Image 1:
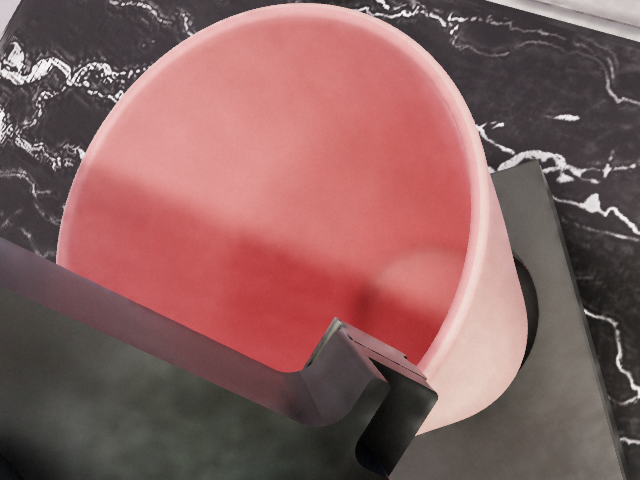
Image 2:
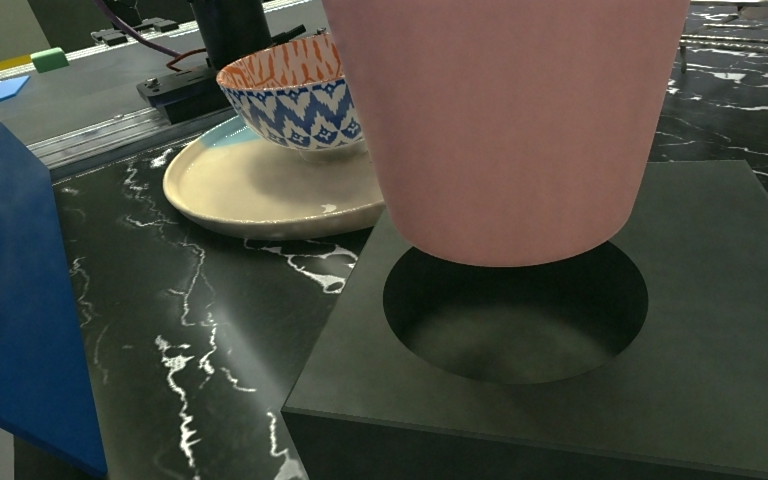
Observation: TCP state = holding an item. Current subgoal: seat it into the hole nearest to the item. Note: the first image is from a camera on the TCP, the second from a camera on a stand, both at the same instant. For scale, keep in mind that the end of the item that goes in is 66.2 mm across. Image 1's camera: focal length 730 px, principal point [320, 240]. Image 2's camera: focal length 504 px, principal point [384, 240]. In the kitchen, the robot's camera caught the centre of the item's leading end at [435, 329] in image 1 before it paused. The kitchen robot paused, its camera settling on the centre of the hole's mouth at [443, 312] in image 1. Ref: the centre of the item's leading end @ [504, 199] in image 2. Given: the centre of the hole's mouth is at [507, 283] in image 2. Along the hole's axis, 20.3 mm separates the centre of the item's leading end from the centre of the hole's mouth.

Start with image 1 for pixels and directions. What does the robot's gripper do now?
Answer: Move the item 2.3 mm to the left and 9.5 mm toward the top of the picture. Then push it straight in.
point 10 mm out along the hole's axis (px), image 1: [435, 307]
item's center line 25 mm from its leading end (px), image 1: [413, 317]
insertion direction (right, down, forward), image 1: [0.40, 0.26, 0.88]
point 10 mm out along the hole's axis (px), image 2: [506, 253]
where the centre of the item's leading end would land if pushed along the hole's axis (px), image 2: [506, 261]
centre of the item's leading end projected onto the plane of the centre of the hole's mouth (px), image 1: [450, 338]

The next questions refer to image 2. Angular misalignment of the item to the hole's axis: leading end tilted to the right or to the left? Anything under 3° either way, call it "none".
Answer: none
